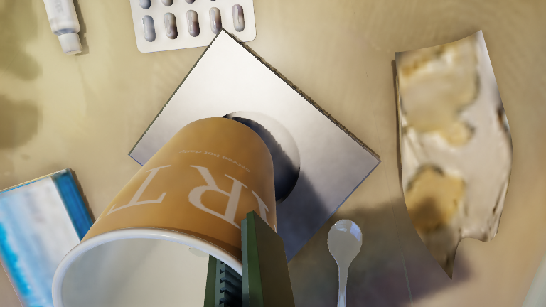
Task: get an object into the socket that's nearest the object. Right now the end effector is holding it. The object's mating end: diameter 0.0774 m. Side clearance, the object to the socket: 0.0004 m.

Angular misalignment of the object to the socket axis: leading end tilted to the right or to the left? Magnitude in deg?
0.5 degrees left

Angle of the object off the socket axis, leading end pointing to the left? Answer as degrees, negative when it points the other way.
0.5

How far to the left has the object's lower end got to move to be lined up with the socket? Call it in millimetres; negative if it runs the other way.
-17.7

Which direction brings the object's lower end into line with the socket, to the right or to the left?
Right

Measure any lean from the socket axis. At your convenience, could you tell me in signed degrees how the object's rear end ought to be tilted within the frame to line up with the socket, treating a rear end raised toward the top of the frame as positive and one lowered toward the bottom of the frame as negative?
+16.4°

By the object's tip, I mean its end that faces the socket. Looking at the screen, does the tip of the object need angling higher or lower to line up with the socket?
Lower
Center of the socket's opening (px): [247, 163]
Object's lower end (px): [220, 164]
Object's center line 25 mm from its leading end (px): [213, 183]
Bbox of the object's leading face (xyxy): [169, 116, 272, 207]
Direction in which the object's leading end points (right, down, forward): [0.05, -0.46, 0.89]
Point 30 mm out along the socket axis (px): [241, 173]
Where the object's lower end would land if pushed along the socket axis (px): [223, 161]
